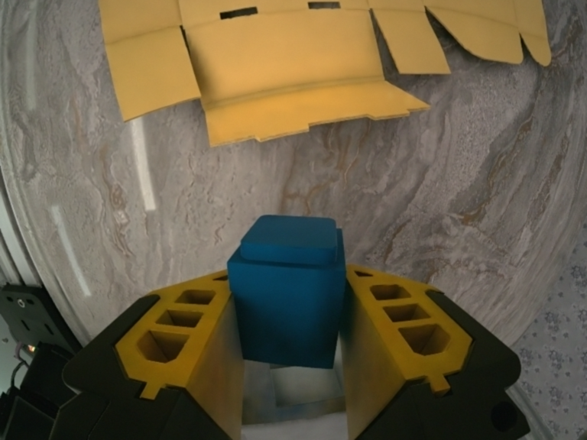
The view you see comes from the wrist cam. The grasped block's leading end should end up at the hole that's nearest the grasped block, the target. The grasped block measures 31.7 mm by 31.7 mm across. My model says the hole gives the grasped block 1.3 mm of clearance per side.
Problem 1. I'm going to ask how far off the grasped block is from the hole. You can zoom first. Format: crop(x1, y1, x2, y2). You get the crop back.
crop(210, 160, 490, 440)
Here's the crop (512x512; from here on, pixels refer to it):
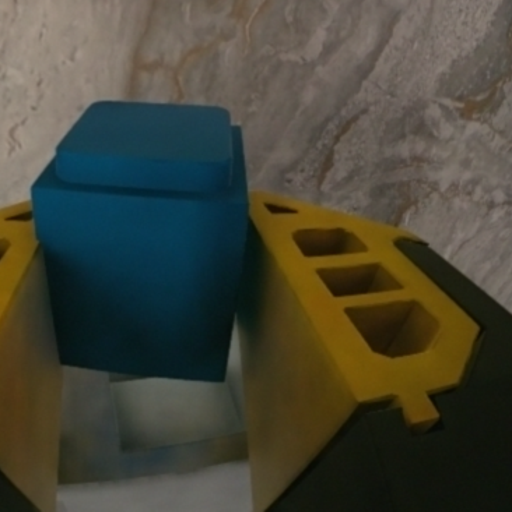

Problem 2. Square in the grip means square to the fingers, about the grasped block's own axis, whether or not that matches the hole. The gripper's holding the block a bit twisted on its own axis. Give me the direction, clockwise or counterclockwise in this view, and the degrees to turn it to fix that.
Counterclockwise, 8°

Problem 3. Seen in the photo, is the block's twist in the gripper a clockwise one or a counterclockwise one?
It's a clockwise twist.

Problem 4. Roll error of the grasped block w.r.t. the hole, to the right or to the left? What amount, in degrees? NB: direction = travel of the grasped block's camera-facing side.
left, 17°

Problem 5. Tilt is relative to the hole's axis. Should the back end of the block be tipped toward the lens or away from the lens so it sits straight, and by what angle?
Toward the lens, 8°

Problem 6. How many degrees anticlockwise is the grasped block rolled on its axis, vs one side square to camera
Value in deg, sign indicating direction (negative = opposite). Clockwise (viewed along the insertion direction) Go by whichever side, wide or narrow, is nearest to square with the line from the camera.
-7

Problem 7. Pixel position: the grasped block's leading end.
(149, 320)

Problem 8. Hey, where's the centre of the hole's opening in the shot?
(182, 379)

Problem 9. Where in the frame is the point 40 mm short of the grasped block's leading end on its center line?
(151, 142)

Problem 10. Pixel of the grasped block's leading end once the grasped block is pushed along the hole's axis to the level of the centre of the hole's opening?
(148, 376)
